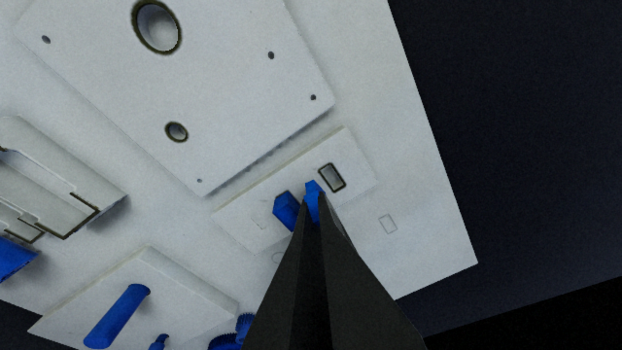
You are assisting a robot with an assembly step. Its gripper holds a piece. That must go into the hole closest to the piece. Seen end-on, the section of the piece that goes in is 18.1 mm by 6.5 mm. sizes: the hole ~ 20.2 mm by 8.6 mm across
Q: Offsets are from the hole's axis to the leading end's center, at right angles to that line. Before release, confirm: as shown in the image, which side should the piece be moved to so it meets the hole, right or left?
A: Right

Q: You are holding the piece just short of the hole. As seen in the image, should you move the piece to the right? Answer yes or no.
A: Yes

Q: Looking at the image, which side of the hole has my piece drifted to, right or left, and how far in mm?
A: Left, 12.9 mm

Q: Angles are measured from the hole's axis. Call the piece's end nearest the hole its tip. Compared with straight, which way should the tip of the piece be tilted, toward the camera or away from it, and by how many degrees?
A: Away from the camera, 23°

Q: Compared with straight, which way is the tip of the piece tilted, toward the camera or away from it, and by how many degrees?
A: Toward the camera, 23°
